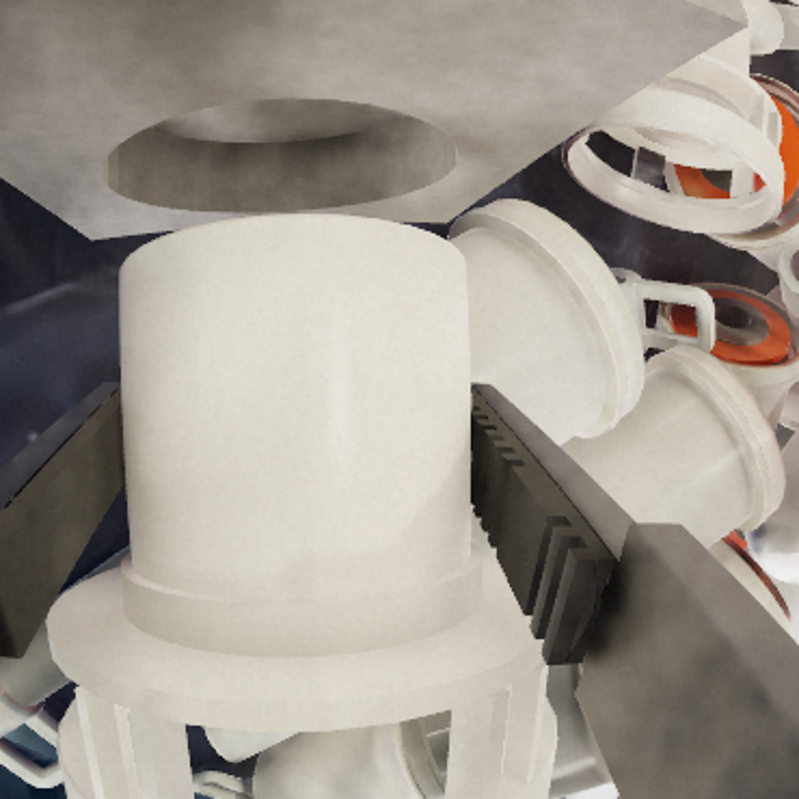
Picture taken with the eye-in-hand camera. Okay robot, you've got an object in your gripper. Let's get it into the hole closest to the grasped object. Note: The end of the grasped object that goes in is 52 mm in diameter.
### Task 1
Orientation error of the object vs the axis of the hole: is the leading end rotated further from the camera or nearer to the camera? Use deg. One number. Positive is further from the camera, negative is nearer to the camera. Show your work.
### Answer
If it were straight, the object would be seen about 81° from end-on
It's seen about 76° from end-on
Its back end leans 81 - 76 = 5° nearer to the camera, so its leading end points further from the camera
Final answer: 5
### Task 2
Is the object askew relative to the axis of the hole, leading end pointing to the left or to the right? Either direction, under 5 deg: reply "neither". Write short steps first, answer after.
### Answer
Leading end at (292, 267)
50 mm back along its center line: (302, 589)
If it were straight, that would be at (307, 580)
The difference has a component of 6.3 px to the left
At about 6.21 px/mm, that's 6.3 / 6.21 = 1.0 mm
Its back end leans asin(1.0 / 50) = 1° that way, so its leading end points to the right
Final answer: neither
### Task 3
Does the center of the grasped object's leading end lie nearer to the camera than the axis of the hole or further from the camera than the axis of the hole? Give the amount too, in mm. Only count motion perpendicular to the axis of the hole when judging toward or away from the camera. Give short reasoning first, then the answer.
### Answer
Leading end at (292, 267), hole at (280, 169)
Gap along the axis ≈ 18.0 mm
Pushed straight in, it lands at (287, 158)
Its miss has a component of 11.0 px nearer to the camera
Scale that way ≈ 1.93 px/mm
Offset = 11.0 / 1.93 = 5.7 mm
Final answer: Nearer, 5.7 mm
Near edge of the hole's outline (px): (275, 98)
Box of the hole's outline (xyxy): [101, 98, 457, 212]
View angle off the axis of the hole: 72 deg
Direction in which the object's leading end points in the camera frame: [-0.03, -0.99, -0.17]
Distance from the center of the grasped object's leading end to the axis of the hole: 5.8 mm
